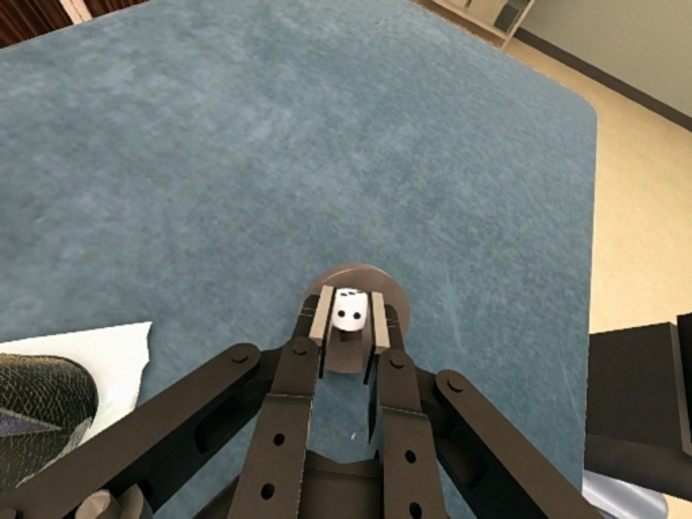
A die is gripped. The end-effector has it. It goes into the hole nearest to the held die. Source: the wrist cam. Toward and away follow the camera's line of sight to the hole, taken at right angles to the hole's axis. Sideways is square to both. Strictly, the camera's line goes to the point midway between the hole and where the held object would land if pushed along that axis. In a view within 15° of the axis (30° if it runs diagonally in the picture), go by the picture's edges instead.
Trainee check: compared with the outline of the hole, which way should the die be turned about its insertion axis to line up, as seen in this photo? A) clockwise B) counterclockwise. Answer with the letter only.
B
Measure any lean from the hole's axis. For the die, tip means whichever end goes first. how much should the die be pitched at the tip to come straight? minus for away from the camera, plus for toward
+10°
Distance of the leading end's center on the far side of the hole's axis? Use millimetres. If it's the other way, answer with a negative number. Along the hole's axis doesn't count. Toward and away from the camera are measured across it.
-21
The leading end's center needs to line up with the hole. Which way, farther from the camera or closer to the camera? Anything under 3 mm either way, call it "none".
Farther
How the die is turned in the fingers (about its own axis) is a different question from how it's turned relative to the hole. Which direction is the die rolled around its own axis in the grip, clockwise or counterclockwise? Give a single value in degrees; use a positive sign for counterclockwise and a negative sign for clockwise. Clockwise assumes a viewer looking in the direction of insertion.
0
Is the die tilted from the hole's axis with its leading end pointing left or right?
Right
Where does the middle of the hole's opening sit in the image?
[357, 323]
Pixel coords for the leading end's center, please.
[349, 303]
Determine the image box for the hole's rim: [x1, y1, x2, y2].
[338, 304, 374, 342]
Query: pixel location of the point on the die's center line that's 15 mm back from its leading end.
[349, 313]
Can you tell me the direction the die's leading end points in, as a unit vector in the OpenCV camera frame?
[0.04, -0.16, 0.99]
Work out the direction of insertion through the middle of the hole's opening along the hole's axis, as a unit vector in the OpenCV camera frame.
[-0.20, -0.24, 0.95]
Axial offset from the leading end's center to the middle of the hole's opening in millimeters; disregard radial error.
13 mm
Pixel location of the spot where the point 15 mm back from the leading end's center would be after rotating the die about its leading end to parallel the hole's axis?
[356, 315]
